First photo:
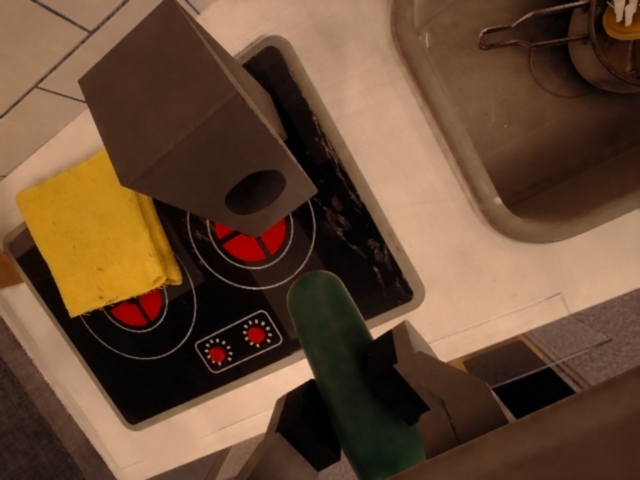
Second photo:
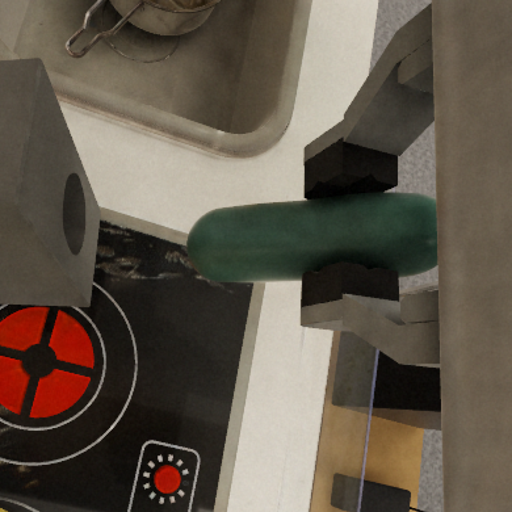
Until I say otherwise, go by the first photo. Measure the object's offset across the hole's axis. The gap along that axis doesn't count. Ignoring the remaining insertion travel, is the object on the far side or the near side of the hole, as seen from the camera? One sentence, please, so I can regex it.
It is on the far side.

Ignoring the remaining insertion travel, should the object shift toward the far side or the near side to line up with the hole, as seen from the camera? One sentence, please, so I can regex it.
It should shift toward the near side.

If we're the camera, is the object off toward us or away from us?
away from us

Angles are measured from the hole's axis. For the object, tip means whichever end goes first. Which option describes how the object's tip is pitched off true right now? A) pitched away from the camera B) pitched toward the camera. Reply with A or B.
A

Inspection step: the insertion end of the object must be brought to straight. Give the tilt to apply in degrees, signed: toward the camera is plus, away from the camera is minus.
12.6°

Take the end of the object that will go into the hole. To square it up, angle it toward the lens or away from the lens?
Toward the lens

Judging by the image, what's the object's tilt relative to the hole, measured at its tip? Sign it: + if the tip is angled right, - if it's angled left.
5.9°

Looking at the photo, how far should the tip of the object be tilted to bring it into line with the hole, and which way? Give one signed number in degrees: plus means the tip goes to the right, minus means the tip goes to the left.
-5.9°
